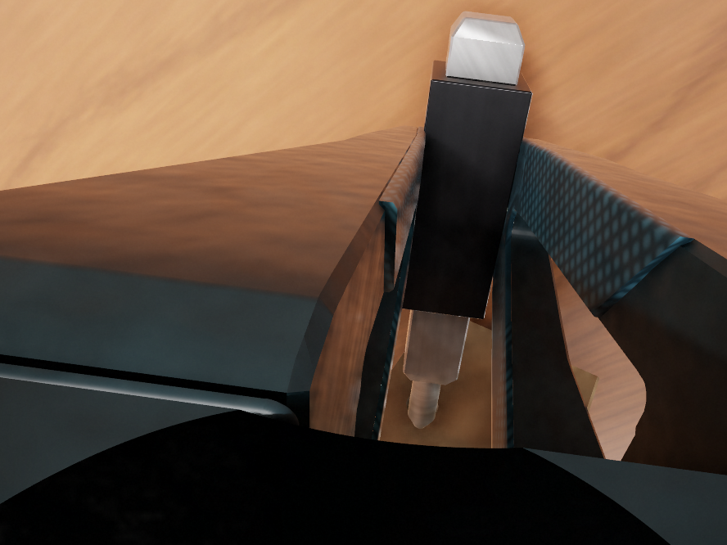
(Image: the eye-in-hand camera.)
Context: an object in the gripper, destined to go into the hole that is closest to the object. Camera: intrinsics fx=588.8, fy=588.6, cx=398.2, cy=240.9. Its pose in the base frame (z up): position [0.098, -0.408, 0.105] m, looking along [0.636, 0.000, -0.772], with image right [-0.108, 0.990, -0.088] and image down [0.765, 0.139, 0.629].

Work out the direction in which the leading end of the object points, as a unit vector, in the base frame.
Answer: [0.98, 0.01, 0.20]
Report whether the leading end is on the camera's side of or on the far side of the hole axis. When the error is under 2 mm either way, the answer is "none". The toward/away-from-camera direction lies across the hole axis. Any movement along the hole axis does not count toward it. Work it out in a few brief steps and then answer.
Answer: Leading end at (419, 425), hole at (422, 404)
Gap along the axis ≈ 2.1 mm
Pushed straight in, it lands at (418, 431)
Its miss has a component of 26.3 px towards the camera
Scale that way ≈ 4.13 px/mm
Offset = 26.3 / 4.13 = 6.4 mm
So: camera's side
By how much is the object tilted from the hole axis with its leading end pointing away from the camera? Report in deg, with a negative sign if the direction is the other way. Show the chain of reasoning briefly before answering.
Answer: If it were straight, the object would be seen about 34° from end-on
It's seen about 45° from end-on
Its back end leans 45 - 34 = 11° away from the camera, so its leading end points towards the camera
So: -11
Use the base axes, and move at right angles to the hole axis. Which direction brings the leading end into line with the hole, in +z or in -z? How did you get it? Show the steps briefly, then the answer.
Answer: Move right ≈ -0.2 mm, along [-0.02, 0.99, 0.10]
Move away from the camera ≈ 6.4 mm, along [0.00, 0.10, -0.99]
z: -0.2 × 0.1 + 6.4 × -0.99 = -6.4 mm
So: -z
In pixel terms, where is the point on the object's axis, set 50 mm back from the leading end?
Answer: (458, 199)
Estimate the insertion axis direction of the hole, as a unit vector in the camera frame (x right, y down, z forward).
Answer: [-0.09, 0.77, 0.64]
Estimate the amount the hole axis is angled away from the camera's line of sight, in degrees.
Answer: 36°
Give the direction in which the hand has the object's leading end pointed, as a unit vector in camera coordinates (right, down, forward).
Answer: [-0.11, 0.88, 0.47]
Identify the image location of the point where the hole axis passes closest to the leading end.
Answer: (423, 398)
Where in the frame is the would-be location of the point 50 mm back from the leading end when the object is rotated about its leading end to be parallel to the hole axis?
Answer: (456, 232)
